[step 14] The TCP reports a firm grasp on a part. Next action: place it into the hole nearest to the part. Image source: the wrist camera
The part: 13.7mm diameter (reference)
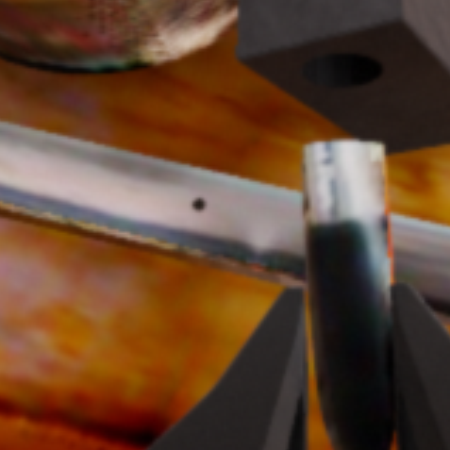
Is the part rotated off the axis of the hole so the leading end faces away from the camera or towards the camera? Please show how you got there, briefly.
If it were straight, the part would be seen about 71° from end-on
It's seen about 82° from end-on
Its rear end leans 82 - 71 = 11° away from the camera, so its leading end points towards the camera
Final answer: towards

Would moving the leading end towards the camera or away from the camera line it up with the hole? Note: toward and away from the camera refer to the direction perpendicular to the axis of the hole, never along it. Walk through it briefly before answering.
Leading end at (342, 145), hole at (341, 71)
Gap along the axis ≈ 14.3 mm
Pushed straight in, it lands at (341, 65)
Its miss has a component of 6.0 px towards the camera
Scale that way ≈ 2.43 px/mm
Offset = 6.0 / 2.43 = 2.5 mm
Final answer: away

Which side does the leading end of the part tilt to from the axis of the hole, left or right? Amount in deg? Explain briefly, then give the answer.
Leading end at (342, 145)
30 mm back along its center line: (352, 341)
If it were straight, that would be at (347, 342)
The difference has a component of 4.7 px right
At about 6.74 px/mm, that's 4.7 / 6.74 = 0.7 mm
Its rear end leans asin(0.7 / 30) = 1° that way, so its leading end points left
Final answer: left, 1 deg
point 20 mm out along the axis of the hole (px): (344, 183)
